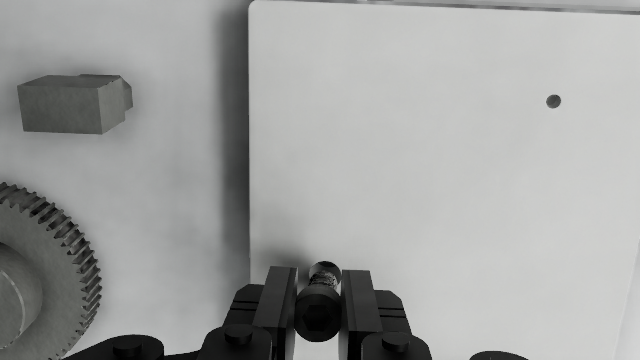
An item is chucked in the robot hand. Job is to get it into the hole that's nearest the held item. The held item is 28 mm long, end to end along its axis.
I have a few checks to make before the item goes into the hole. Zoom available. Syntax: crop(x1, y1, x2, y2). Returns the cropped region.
crop(240, 220, 370, 350)
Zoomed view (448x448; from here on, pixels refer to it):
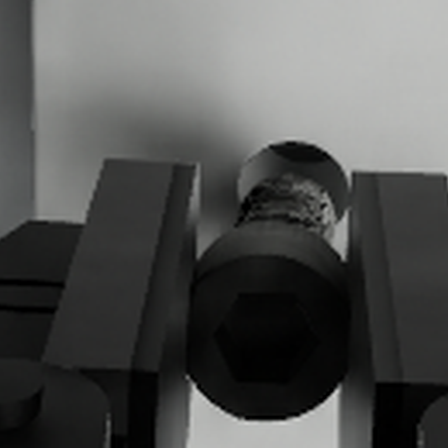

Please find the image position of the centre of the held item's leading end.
(287, 219)

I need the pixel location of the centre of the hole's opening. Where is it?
(293, 192)

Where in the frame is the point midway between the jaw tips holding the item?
(267, 333)

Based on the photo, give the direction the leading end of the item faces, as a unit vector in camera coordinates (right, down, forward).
[0.06, -0.13, 0.99]

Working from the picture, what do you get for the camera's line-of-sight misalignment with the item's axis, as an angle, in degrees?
17°

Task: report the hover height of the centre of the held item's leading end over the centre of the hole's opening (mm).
1.1 mm

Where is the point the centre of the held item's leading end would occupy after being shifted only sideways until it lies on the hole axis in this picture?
(292, 198)

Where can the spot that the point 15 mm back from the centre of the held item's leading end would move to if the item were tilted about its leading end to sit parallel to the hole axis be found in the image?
(270, 317)

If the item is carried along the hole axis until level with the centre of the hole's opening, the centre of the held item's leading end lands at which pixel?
(288, 213)

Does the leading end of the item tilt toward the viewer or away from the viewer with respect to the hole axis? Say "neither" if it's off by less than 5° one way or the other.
Away

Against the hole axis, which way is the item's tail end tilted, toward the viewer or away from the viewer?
Toward

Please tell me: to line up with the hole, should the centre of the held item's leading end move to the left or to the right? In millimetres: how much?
Right, 0.1 mm

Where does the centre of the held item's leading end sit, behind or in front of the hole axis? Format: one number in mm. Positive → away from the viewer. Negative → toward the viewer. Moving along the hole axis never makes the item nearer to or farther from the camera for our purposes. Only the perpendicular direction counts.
2.0

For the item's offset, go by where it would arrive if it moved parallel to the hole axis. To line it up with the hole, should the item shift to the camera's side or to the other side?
the camera's side
